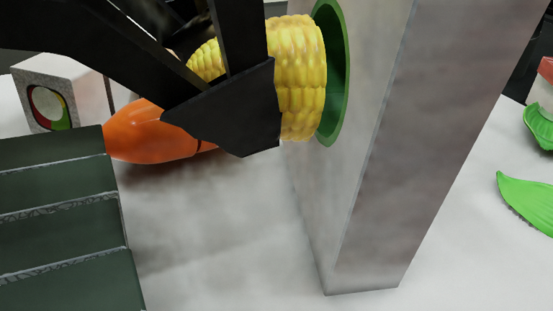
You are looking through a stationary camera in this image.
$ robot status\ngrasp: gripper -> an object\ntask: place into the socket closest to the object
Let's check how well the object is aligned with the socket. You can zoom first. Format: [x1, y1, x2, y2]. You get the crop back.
[130, 10, 360, 240]
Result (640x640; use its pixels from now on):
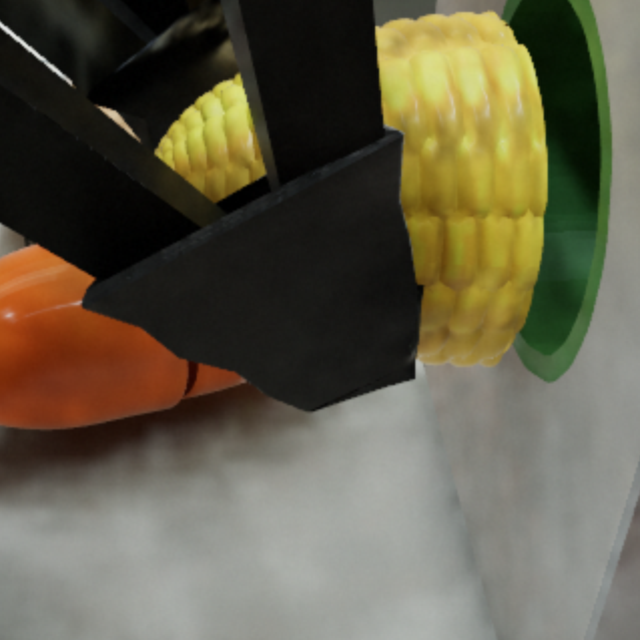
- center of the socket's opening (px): (537, 169)
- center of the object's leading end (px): (483, 189)
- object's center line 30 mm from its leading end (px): (223, 191)
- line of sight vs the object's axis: 71.1°
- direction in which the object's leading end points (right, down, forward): [0.96, -0.05, 0.26]
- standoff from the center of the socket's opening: 5.4 mm
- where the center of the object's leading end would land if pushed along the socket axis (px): (528, 188)
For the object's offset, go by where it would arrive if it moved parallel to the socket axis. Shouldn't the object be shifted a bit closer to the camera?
Yes
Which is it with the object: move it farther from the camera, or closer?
Move it closer to the camera, 3.7 mm.
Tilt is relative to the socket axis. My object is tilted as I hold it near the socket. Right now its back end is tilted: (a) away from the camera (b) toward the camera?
b
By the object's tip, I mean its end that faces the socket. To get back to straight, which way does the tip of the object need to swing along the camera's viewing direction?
Toward the camera
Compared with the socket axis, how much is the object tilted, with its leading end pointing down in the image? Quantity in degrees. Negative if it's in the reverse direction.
1.2
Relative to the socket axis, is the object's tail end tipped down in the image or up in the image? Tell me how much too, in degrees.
up, 1.2°
